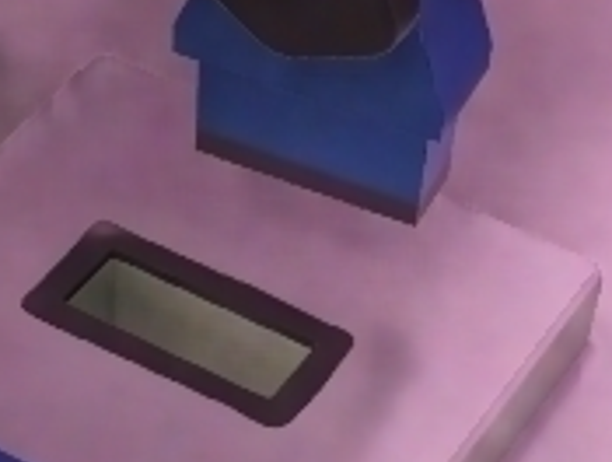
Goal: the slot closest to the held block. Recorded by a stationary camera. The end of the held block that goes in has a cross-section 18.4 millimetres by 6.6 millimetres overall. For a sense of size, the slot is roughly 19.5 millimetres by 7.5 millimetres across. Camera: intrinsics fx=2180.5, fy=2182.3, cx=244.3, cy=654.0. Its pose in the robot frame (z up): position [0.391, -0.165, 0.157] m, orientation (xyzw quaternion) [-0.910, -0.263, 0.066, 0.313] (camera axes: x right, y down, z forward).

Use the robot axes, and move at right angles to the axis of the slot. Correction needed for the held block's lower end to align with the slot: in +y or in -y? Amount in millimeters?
-y, 10.0 mm
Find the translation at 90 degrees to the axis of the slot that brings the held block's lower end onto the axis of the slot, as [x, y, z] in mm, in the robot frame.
[-5.3, -10.0, 0.0]
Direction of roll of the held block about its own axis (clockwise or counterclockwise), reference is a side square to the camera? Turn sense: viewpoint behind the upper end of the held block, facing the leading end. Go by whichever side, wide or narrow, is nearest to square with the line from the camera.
clockwise
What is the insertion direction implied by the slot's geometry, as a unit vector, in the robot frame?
[0.00, 0.00, -1.00]
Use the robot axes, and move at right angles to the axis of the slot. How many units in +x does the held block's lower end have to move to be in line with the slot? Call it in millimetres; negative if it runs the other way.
-5.3
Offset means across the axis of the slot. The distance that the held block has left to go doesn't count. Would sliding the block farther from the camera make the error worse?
Yes
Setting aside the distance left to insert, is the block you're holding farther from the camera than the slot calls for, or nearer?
Farther
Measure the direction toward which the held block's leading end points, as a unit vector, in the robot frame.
[0.00, 0.00, -1.00]
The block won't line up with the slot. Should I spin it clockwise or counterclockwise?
Spin it 5.9° clockwise.
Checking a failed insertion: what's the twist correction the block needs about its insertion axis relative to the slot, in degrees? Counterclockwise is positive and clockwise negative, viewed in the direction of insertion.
-5.9°
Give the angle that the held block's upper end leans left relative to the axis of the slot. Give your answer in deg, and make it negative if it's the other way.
0.1
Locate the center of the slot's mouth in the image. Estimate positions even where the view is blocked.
(188, 321)
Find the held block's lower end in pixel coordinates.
(321, 163)
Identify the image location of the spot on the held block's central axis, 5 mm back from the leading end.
(326, 110)
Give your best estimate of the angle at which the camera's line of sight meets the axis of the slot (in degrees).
45.9 deg
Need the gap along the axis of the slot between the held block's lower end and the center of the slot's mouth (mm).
11.5 mm
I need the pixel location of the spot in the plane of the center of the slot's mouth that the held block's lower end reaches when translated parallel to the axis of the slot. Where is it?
(310, 275)
